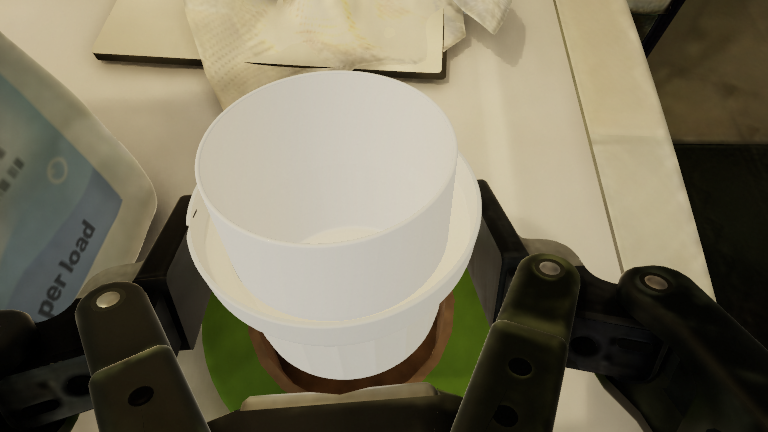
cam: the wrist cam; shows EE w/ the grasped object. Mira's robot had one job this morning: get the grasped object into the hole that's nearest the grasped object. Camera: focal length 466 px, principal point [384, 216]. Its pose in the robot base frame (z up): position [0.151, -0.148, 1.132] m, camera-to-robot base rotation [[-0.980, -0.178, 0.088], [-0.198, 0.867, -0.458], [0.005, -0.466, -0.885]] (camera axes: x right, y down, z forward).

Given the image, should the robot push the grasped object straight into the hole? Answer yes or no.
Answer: No. Swing the grasped object's rear end 12.5 degrees closer to the camera, pivoting on its bottom. Then slide it straight in.

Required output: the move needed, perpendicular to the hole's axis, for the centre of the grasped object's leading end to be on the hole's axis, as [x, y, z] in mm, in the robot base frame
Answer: [-0.2, -0.1, 0.0]

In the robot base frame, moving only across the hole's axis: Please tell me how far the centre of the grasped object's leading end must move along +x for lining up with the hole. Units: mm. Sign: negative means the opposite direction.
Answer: -0.2

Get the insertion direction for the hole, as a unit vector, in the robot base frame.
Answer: [0.00, 0.00, -1.00]

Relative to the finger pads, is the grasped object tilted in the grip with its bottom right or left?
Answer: right
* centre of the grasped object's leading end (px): [349, 295]
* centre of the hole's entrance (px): [351, 300]
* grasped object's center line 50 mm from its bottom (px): [334, 190]
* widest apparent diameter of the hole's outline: 190 px
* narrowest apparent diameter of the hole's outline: 182 px
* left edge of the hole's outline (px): [256, 320]
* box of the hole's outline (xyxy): [256, 217, 444, 400]
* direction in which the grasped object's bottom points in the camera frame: [0.02, 0.65, 0.76]
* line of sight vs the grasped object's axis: 31.1 degrees
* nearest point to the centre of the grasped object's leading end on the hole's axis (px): [350, 295]
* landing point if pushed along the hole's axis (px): [350, 300]
